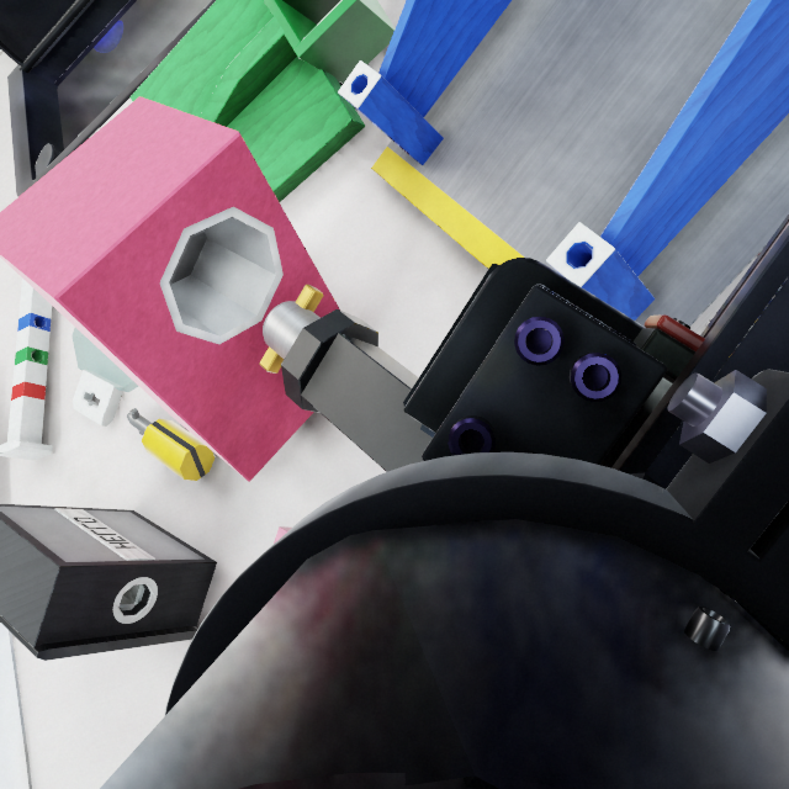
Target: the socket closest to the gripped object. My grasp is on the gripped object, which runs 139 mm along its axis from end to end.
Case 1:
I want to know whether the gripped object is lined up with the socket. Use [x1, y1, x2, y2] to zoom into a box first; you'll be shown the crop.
[30, 90, 500, 560]
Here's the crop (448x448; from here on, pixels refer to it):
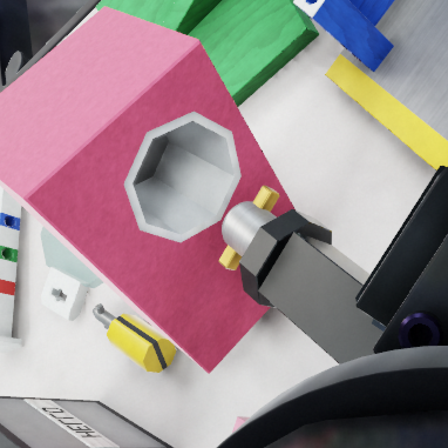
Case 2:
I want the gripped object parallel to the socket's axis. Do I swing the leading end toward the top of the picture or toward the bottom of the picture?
down
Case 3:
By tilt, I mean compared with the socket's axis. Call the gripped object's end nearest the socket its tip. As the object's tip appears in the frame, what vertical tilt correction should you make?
Tip tilted down
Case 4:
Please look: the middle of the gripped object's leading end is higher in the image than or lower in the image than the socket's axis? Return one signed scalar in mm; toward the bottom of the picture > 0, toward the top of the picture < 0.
2.7
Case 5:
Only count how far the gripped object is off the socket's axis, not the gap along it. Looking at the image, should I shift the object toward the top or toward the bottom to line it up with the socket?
Shift it toward the top of the image.
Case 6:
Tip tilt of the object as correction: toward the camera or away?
As correction, the tip should be tilted 5° away from the camera.
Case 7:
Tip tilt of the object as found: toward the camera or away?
As found, the tip is tilted 5° toward the camera.
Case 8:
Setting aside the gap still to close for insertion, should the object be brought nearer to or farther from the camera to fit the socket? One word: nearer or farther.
nearer
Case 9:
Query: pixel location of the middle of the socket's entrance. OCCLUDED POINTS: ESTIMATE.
(186, 179)
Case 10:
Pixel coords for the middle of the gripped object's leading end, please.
(240, 221)
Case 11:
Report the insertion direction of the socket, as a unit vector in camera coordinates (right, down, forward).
[-0.71, -0.42, 0.57]
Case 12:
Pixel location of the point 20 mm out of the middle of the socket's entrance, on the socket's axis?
(226, 203)
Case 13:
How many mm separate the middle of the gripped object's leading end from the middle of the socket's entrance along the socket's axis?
11.6 mm
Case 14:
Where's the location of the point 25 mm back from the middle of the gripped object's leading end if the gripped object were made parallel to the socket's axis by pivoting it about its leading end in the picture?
(293, 252)
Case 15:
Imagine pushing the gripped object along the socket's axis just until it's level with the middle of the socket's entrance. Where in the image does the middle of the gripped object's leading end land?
(218, 208)
